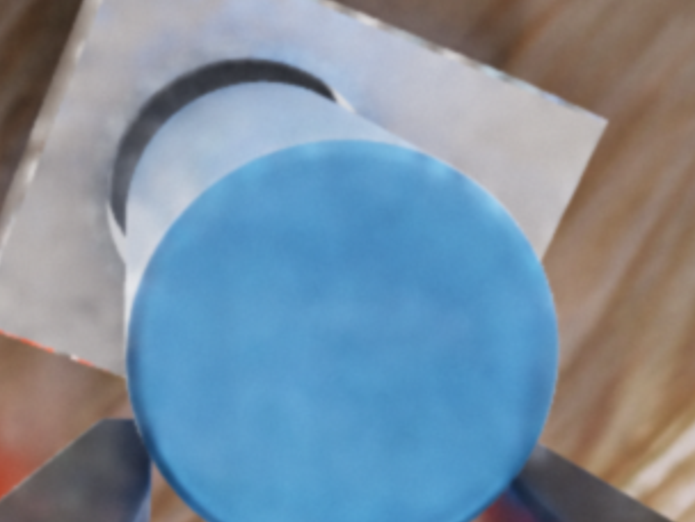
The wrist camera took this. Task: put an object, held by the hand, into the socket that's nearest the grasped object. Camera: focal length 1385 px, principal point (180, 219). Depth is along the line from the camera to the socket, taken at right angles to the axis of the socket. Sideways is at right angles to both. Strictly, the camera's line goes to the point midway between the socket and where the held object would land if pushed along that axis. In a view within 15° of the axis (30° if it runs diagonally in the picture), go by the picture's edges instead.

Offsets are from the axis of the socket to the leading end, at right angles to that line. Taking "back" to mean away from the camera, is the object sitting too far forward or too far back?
too far back
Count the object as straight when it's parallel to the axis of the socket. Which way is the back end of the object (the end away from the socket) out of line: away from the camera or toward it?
Toward it
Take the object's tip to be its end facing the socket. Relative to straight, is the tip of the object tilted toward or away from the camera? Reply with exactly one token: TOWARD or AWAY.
AWAY
